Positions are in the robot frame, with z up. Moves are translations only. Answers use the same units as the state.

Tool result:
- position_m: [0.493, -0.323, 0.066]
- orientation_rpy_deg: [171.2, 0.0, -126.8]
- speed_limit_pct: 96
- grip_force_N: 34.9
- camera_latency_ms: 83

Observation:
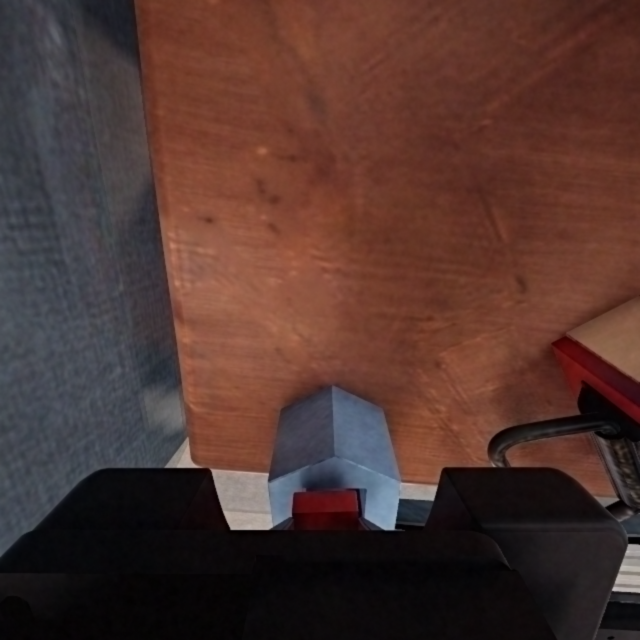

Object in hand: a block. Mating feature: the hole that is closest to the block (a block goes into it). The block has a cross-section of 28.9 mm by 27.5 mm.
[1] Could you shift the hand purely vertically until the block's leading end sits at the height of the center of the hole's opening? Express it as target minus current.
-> [0.000, 0.000, -0.006]
